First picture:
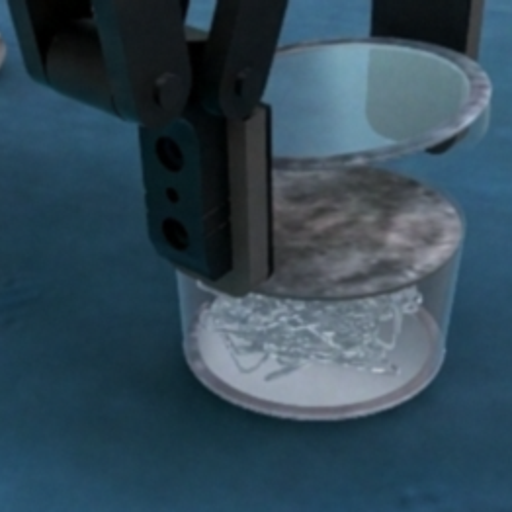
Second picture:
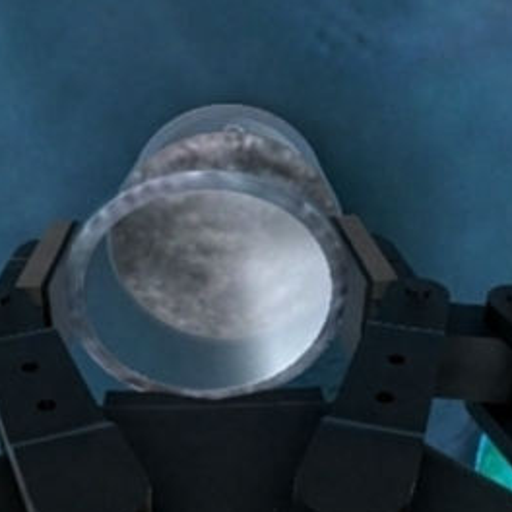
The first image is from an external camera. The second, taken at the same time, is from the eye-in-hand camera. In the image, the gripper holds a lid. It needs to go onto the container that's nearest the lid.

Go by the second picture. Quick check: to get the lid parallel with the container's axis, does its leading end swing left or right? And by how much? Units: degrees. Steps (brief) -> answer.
Leading end at (206, 286)
10 mm back along its center line: (206, 313)
If it were straight, that would be at (203, 310)
The difference has a component of 3.2 px right
At about 4.9 px/mm, that's 3.2 / 4.9 = 0.7 mm
Its back end leans asin(0.7 / 10) = 4° that way, so its leading end points left
Final answer: 4° right
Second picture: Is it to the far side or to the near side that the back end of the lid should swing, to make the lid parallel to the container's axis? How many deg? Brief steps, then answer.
Leading end at (206, 286)
10 mm back along its center line: (206, 313)
If it were straight, that would be at (203, 310)
The difference has a component of 2.8 px to the far side
At about 4.07 px/mm, that's 2.8 / 4.07 = 0.7 mm
Its back end leans asin(0.7 / 10) = 4° that way, so its leading end points to the near side
Final answer: 4° to the near side
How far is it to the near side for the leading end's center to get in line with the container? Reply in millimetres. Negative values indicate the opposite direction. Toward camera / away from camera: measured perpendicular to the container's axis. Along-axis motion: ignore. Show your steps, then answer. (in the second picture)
The second picture: leading end at (206, 286), container at (225, 243)
The first picture: leading end at (328, 124), container at (316, 222)
Let g be the gap along the axis, d the offset away from the second picture's camera, and s the offset to the right in the second picture
s ≈ -3.8 mm
In the second picture it looks 9.6 mm out along the axis: 0.45 g + 0.89 d + 0.02 s = 9.6
In the first picture it looks 18.8 mm out along the axis: 0.88 g + 0.3 d - 0.36 s = 18.8
Solving: g = 19.5 mm, d = 1.0 mm
Final answer: 1.0
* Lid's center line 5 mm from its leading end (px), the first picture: (326, 100)
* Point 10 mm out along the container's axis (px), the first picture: (318, 177)
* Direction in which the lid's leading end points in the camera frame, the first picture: [0.14, 0.80, 0.58]
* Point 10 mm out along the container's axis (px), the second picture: (224, 262)
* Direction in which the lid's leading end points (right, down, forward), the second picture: [0.04, -0.34, 0.94]
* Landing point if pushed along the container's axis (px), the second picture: (209, 246)
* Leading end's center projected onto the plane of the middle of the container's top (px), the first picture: (324, 214)
